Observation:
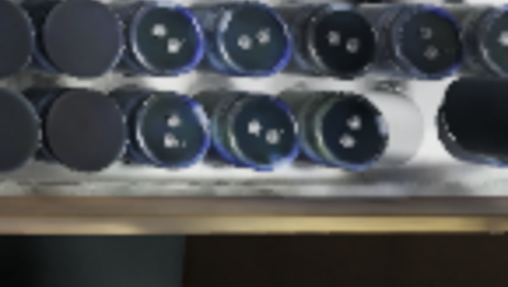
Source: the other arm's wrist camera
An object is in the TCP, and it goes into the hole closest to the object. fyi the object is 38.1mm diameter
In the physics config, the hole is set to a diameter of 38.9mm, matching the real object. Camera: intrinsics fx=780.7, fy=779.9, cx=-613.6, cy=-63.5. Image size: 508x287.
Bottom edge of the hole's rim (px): [386, 165]
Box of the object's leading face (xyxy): [439, 75, 503, 156]
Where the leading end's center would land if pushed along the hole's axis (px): [399, 108]
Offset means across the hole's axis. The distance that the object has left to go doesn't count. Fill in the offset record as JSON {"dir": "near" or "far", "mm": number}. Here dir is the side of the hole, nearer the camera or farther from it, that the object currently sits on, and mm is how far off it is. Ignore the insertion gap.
{"dir": "far", "mm": 6}
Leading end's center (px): [471, 115]
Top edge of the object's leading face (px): [466, 75]
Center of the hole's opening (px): [387, 126]
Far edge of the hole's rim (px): [424, 130]
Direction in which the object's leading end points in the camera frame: [-0.15, 0.16, 0.98]
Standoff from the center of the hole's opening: 26 mm
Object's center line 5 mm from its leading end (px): [487, 116]
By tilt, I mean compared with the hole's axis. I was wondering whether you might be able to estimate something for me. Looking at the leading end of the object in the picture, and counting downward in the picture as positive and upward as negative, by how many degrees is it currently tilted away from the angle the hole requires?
+6°
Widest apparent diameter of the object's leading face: 85 px
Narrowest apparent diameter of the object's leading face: 59 px
